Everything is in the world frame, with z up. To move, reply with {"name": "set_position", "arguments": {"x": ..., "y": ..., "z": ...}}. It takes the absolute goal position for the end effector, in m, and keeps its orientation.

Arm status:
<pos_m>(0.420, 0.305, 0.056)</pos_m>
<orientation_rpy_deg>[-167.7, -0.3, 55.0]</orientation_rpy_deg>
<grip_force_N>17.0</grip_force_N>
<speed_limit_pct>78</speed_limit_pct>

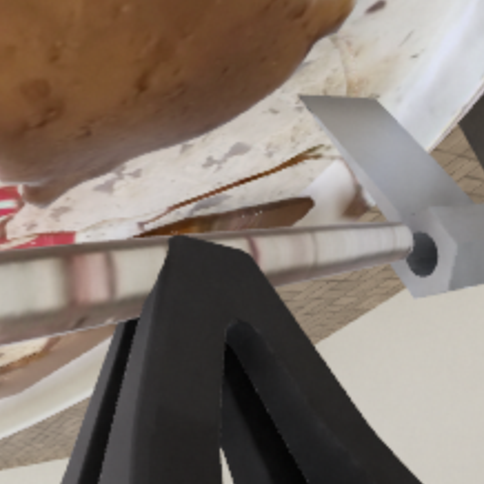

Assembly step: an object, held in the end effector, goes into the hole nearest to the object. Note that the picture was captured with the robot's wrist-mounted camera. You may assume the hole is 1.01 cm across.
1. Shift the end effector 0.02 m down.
{"name": "set_position", "arguments": {"x": 0.420, "y": 0.305, "z": 0.036}}
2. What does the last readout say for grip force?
17.0 N
